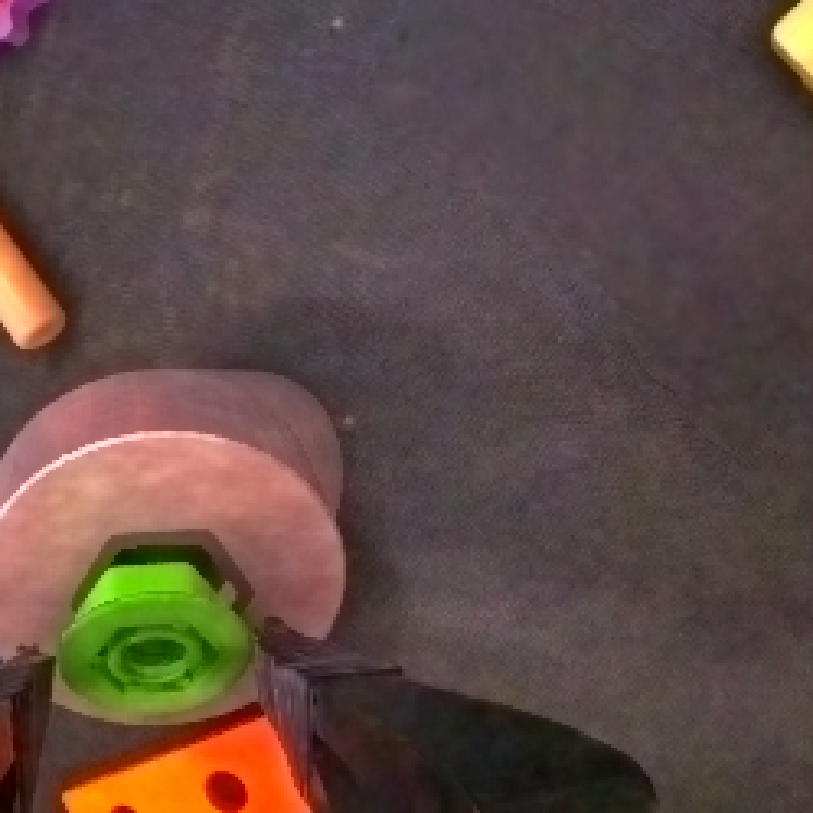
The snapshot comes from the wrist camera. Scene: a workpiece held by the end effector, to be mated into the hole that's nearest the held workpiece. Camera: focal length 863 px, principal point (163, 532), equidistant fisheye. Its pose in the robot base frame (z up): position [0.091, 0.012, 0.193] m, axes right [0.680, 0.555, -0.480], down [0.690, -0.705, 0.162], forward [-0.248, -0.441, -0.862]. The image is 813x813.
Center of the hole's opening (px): (162, 599)
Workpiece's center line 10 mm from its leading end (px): (154, 650)
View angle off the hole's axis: 39°
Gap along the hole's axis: 4.4 mm
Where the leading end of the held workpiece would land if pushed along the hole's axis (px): (149, 592)

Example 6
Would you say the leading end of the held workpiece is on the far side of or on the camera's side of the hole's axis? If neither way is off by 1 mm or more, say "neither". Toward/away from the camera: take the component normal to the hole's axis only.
Camera's side

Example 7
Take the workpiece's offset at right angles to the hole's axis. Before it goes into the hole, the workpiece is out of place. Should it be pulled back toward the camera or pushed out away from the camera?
Pushed out

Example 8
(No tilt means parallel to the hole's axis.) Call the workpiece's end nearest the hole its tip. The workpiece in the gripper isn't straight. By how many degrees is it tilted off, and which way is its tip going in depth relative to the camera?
11°, tip toward the camera

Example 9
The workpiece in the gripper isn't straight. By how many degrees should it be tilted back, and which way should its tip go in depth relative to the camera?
11°, tip away from the camera

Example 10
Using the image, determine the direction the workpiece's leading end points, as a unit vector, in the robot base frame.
[-0.72, 0.14, -0.68]

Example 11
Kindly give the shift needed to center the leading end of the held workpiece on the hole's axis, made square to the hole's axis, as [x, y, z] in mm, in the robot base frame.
[2.4, 0.0, -2.0]

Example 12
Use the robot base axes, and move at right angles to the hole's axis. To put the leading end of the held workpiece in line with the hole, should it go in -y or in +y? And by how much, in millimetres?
0.0 mm
